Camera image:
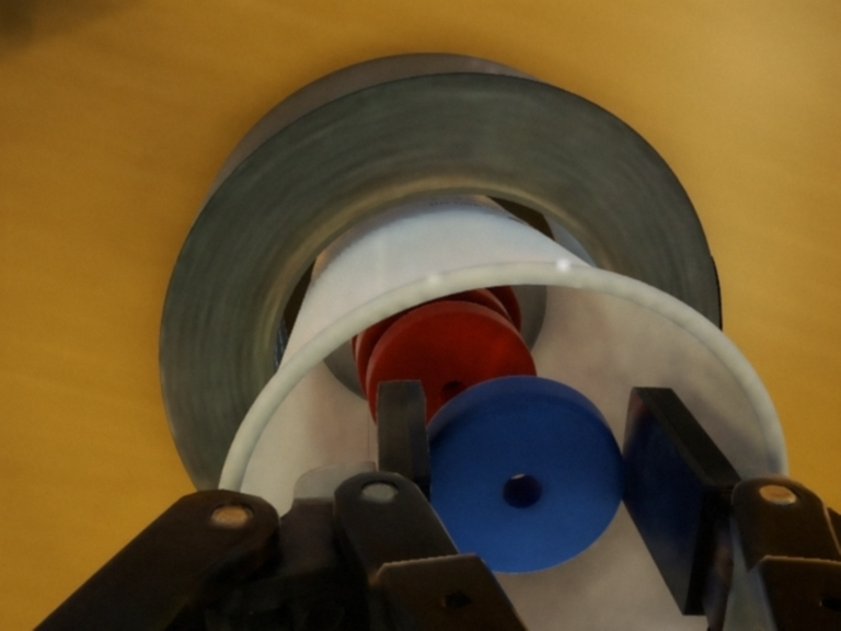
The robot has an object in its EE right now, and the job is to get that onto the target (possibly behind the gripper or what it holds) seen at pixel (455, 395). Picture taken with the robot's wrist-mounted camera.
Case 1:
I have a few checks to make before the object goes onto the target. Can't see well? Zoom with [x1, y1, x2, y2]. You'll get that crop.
[300, 191, 740, 631]
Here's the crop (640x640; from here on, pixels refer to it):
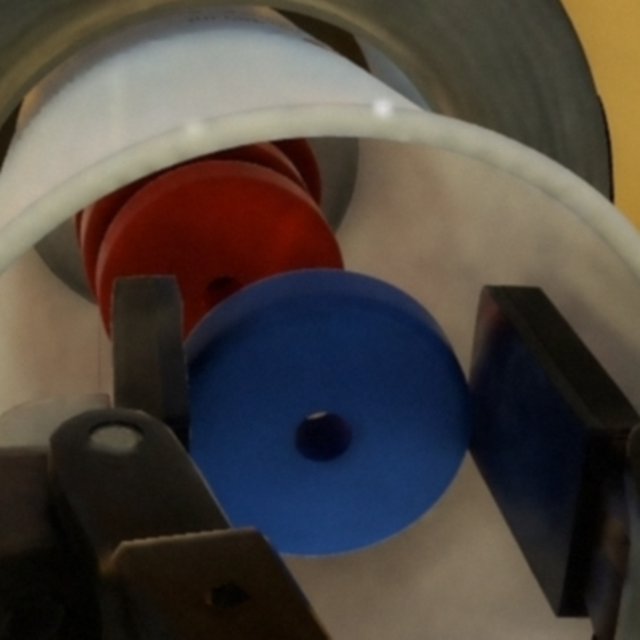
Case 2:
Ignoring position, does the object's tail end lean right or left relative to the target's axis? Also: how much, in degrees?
left, 4 degrees
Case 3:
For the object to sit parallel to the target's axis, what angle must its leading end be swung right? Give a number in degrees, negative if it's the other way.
-4
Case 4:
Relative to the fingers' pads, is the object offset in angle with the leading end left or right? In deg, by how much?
0 degrees
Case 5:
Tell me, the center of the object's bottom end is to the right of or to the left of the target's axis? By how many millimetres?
right, 6.3 mm
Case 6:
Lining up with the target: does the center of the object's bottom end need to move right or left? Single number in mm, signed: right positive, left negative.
-6.3
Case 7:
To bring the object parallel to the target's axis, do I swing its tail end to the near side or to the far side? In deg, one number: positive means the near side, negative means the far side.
0
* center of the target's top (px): [225, 297]
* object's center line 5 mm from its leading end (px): [317, 415]
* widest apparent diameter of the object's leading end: 292 px
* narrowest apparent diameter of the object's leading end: 247 px
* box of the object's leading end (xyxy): [166, 263, 454, 514]
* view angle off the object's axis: 33 degrees
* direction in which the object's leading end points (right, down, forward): [-0.05, -0.39, 0.92]
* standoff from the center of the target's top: 31.4 mm
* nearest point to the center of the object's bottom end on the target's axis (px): [263, 407]
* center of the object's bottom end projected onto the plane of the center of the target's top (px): [266, 286]
